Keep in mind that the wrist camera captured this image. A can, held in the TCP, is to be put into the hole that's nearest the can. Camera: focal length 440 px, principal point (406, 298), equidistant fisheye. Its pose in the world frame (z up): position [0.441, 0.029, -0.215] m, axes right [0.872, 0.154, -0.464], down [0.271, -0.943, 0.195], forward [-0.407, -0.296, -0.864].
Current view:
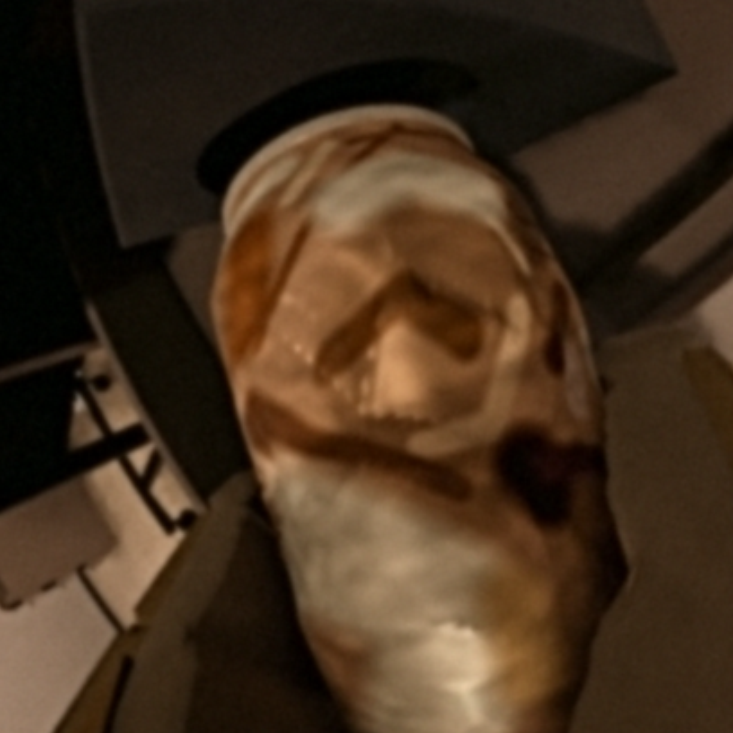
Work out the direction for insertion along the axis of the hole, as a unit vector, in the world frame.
[-0.51, 0.86, 0.00]
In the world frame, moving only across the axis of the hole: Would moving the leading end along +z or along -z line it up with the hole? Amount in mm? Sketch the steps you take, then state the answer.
Move right ≈ 2.0 mm, along [0.73, 0.43, -0.53]
Move to the far side ≈ 2.6 mm, along [-0.46, -0.27, -0.85]
z: 2.0 × -0.53 + 2.6 × -0.85 = -3.3 mm
=> 3.3 mm -z
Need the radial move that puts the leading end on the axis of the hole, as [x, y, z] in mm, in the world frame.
[0.3, 0.2, -3.3]
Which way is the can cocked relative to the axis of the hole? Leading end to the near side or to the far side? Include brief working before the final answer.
If it were straight, the can would be seen about 78° from end-on
It's seen about 58° from end-on
Its back end leans 78 - 58 = 20° to the near side, so its leading end points to the far side
=> far side
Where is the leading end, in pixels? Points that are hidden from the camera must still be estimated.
(351, 197)
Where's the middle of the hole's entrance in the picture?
(343, 140)
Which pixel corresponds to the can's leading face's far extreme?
(370, 249)
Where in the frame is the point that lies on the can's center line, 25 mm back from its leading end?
(387, 303)
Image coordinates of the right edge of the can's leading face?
(471, 160)
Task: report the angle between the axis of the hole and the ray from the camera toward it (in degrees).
71
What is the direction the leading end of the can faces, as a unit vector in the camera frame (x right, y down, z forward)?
[-0.32, -0.90, 0.31]
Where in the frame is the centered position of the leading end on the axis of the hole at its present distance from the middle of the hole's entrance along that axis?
(361, 197)
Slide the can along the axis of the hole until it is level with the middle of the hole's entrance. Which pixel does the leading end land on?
(333, 139)
